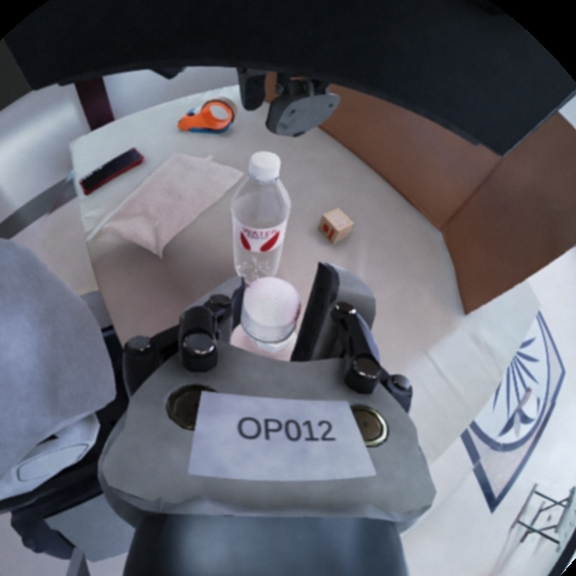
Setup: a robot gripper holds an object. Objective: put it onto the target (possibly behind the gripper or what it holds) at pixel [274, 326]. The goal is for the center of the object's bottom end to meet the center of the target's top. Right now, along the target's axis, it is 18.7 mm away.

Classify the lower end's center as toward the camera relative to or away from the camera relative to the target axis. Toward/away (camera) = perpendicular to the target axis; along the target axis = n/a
toward
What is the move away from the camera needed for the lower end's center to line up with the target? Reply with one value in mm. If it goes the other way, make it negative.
2.7
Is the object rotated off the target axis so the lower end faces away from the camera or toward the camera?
toward
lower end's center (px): (268, 317)
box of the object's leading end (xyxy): [239, 293, 296, 344]
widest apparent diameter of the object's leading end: 57 px
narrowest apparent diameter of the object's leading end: 50 px
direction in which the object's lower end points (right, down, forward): [-0.13, 0.46, 0.88]
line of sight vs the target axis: 20 degrees
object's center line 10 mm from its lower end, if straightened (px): (270, 311)
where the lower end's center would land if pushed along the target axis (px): (265, 327)
